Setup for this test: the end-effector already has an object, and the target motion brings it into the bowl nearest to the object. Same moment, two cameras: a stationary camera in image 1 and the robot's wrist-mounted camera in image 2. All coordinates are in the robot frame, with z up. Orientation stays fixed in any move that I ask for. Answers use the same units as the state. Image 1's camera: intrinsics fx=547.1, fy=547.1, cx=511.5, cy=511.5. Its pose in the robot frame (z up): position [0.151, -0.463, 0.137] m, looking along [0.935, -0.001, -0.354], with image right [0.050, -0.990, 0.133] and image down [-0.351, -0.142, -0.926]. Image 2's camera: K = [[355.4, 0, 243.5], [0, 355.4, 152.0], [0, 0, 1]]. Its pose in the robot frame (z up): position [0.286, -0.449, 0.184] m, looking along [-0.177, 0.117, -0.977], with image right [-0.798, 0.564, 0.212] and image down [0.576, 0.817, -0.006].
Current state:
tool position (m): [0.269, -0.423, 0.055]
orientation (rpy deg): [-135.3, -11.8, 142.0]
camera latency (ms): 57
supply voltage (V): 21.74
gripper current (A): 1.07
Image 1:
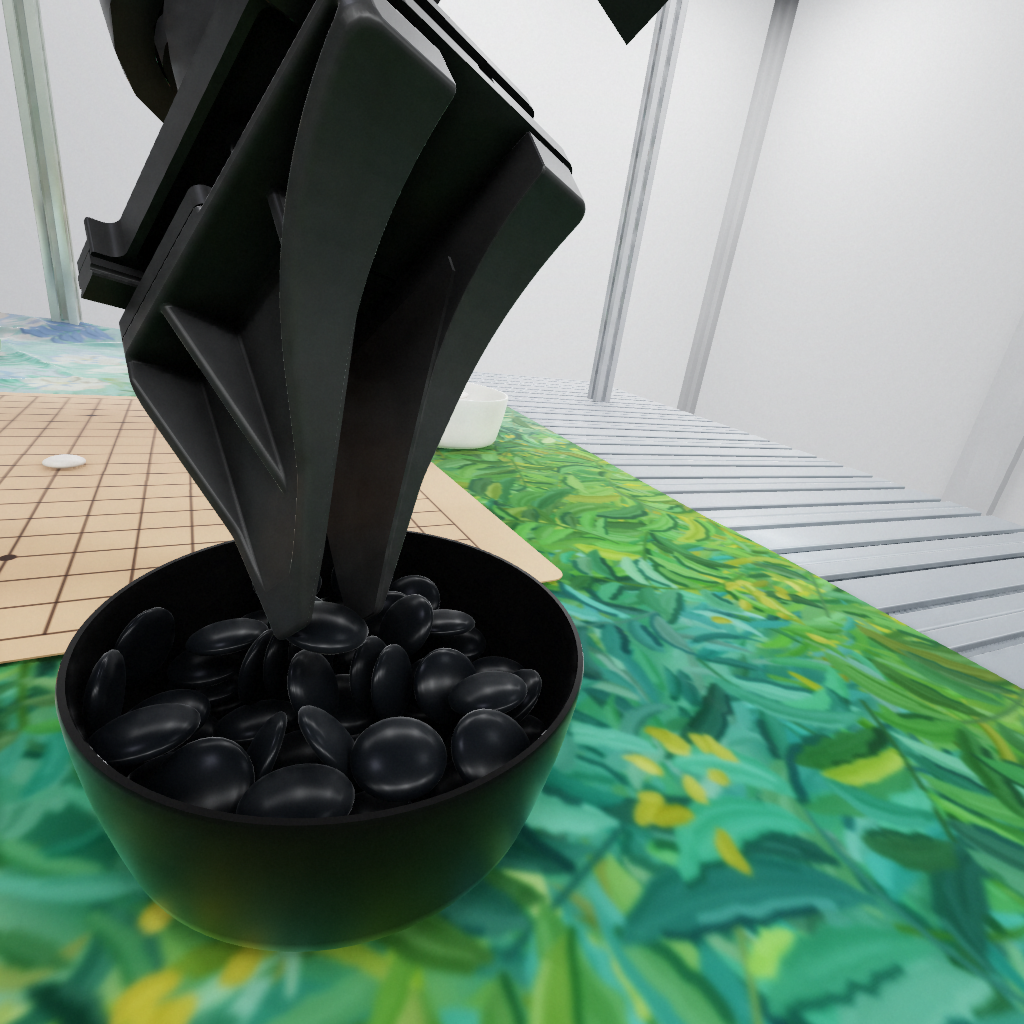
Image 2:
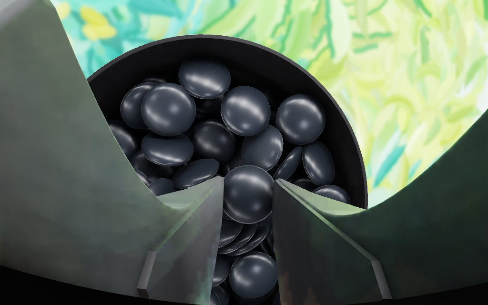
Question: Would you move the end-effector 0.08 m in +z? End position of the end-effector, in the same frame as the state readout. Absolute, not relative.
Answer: [0.269, -0.423, 0.135]
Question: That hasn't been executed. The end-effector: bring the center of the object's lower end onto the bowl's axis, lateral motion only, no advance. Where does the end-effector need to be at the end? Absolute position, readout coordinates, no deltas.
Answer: [0.281, -0.427, 0.055]
